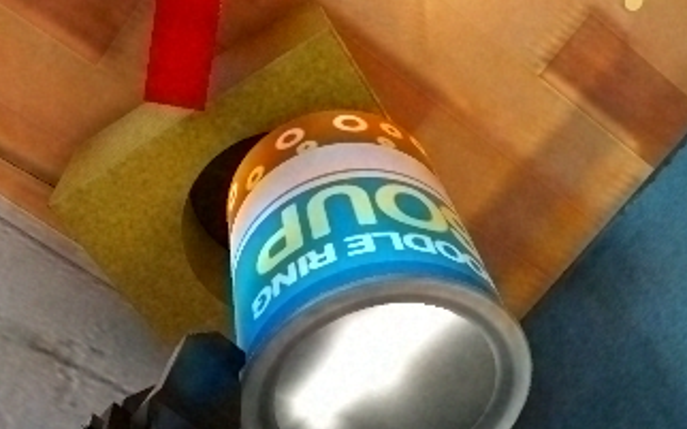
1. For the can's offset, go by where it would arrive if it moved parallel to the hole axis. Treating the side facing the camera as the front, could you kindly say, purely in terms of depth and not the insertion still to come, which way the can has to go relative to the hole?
Toward the back
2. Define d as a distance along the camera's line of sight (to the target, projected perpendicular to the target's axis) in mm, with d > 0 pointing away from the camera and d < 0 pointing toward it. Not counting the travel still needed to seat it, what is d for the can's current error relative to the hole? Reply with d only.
-8
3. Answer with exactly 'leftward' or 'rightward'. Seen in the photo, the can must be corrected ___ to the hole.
leftward
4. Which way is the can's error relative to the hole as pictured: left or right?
Right
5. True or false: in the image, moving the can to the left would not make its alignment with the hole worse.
True
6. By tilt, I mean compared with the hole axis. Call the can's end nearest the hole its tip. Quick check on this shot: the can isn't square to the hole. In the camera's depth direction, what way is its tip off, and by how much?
Toward the camera, 9°
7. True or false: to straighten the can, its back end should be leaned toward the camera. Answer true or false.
true
